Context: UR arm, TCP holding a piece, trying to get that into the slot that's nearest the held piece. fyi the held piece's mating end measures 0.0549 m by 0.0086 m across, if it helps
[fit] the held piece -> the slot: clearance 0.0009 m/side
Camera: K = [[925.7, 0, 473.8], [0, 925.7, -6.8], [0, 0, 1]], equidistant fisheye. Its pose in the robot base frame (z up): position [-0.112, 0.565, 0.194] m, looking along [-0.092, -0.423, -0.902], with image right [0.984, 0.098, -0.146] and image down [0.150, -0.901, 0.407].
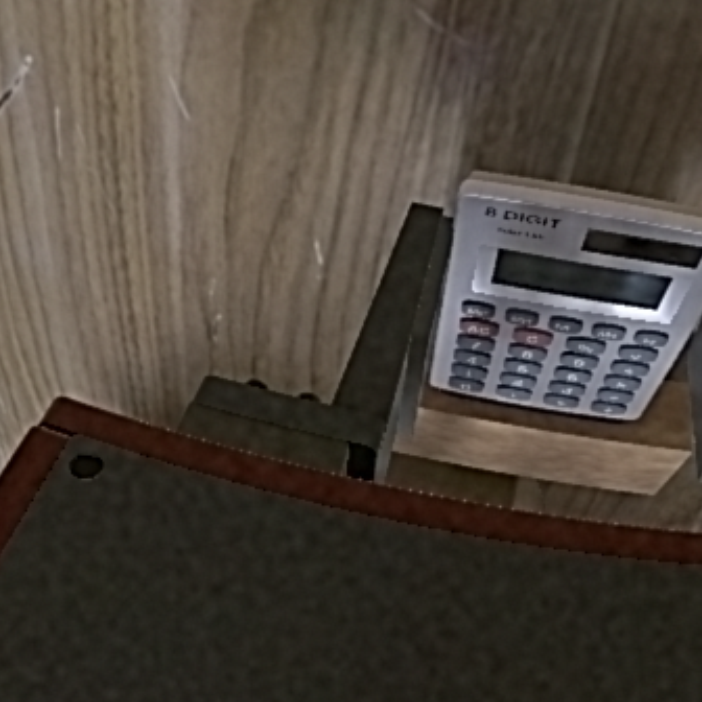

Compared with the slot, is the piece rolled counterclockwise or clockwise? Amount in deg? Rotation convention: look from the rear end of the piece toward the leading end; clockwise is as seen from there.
counterclockwise, 0.7°

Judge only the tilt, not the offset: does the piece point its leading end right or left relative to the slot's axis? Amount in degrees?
left, 0.8°

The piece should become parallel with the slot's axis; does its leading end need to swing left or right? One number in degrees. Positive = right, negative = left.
0.8

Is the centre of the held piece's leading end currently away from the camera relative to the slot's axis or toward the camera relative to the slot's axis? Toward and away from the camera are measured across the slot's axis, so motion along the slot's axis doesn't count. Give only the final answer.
toward

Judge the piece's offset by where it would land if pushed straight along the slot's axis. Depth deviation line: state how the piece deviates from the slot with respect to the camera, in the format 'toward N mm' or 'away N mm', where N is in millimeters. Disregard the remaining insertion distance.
toward 4 mm

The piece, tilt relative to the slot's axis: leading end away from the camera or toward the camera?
toward

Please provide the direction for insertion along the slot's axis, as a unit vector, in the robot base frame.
[-0.02, -0.95, -0.32]

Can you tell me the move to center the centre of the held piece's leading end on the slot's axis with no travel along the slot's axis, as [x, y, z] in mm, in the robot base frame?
[0.8, 1.3, -3.9]

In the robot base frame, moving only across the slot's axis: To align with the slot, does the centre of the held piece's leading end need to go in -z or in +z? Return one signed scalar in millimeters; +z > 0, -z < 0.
-4
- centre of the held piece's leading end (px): [534, 396]
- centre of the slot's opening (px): [535, 394]
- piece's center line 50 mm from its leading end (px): [570, 302]
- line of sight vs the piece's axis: 26.2°
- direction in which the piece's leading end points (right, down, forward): [-0.10, 0.75, 0.65]
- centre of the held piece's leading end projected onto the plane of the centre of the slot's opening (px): [530, 407]
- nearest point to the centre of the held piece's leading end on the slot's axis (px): [539, 383]
